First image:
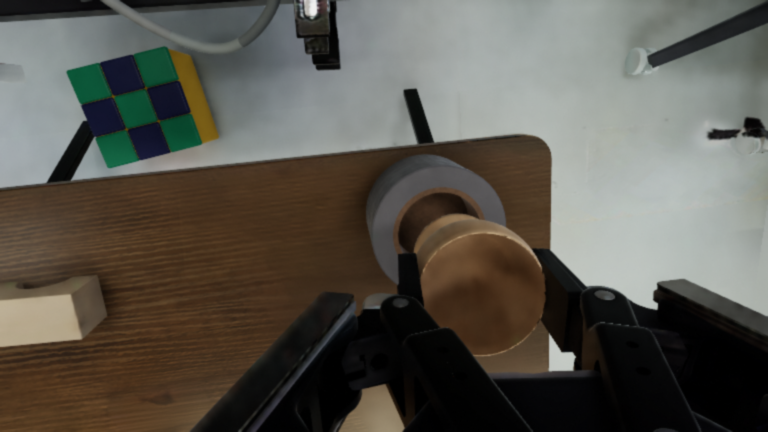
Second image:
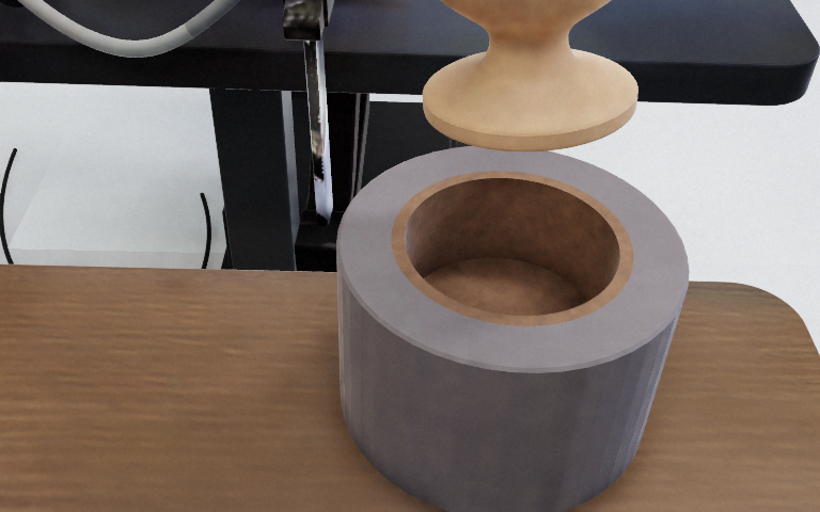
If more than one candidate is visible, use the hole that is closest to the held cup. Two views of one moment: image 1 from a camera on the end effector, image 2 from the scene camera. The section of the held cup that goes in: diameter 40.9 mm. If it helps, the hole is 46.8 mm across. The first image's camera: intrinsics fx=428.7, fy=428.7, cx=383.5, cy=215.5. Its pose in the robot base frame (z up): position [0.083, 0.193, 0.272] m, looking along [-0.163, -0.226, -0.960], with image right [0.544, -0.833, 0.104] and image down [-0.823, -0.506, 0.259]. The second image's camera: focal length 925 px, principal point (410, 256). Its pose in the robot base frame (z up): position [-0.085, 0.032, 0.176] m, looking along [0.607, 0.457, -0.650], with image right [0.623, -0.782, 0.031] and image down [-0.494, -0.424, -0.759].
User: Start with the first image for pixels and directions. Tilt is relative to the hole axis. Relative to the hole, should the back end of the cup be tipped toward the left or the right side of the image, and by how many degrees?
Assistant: Toward the right side, 6.5 degrees

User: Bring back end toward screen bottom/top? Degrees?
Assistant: Toward screen bottom, 6.5°

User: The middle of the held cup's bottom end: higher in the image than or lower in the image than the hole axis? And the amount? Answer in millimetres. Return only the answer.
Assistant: Lower, 0.1 mm

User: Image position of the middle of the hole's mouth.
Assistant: (440, 233)

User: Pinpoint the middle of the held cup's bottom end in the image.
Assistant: (455, 255)

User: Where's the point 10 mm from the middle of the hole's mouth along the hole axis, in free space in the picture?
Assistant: (444, 239)

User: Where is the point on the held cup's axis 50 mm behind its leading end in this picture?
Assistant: (477, 288)

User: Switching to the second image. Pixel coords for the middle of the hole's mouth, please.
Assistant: (511, 240)

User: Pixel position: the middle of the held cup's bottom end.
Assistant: (528, 105)

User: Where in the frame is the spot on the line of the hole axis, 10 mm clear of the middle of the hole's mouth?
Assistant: (516, 204)

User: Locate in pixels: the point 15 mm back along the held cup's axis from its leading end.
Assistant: (528, 30)

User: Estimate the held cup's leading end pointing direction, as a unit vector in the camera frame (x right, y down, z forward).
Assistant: [0.07, 0.83, 0.55]

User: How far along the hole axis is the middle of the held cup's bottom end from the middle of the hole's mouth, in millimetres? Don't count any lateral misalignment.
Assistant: 34.3 mm

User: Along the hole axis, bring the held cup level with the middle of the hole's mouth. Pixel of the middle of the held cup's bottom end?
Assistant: (510, 241)

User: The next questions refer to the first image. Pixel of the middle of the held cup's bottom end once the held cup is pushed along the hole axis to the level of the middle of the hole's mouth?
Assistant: (439, 234)
